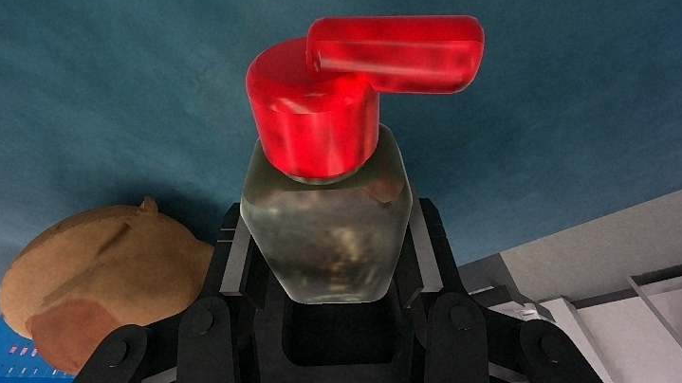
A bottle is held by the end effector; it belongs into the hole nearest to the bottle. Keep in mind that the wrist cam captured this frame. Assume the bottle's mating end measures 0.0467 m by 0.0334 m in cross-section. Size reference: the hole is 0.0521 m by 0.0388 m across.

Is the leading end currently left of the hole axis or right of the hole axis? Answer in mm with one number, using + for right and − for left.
-3.4
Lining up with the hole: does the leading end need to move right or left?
Right
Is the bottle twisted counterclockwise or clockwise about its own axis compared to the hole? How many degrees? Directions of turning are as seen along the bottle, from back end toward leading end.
Clockwise, 1.7 degrees
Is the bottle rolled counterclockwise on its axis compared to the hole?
No
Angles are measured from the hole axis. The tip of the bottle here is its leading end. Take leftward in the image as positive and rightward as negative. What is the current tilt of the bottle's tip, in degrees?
-3.5°
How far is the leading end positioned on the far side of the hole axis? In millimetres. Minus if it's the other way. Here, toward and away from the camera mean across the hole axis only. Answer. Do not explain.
17.6
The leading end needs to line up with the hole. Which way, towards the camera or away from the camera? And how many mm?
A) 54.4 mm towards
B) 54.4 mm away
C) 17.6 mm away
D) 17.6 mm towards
D
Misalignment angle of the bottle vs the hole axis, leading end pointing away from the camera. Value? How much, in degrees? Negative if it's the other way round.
1.3
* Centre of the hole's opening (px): (342, 311)
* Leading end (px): (336, 267)
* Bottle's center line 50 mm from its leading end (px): (329, 207)
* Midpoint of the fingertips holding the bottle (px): (331, 208)
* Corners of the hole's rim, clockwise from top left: (286, 270), (391, 267), (410, 362), (278, 367)
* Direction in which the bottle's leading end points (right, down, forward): [0.07, 0.66, 0.75]
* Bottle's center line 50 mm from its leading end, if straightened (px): (338, 204)
